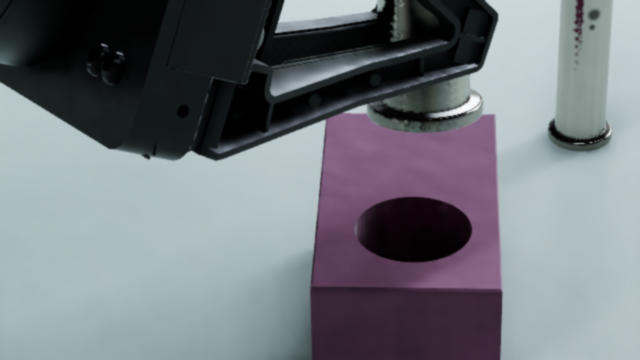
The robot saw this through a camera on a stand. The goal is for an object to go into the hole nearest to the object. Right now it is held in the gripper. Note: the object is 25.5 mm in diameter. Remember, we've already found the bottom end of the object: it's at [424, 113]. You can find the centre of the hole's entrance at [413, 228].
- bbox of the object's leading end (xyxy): [367, 94, 483, 133]
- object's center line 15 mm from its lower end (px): [423, 48]
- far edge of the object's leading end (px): [425, 93]
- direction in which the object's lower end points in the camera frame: [0.03, 0.93, 0.37]
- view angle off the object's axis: 70°
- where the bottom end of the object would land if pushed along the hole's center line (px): [424, 235]
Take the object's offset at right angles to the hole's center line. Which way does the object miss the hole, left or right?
right
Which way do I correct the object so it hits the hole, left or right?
left
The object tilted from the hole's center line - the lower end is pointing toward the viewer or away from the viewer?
toward
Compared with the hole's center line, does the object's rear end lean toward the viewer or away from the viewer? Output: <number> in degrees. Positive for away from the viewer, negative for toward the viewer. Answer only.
11
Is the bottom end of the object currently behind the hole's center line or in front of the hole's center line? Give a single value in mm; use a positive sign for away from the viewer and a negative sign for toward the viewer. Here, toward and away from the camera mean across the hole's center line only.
-2.5
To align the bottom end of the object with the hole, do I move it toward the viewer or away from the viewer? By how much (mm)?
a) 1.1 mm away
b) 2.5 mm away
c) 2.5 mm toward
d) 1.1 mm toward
b
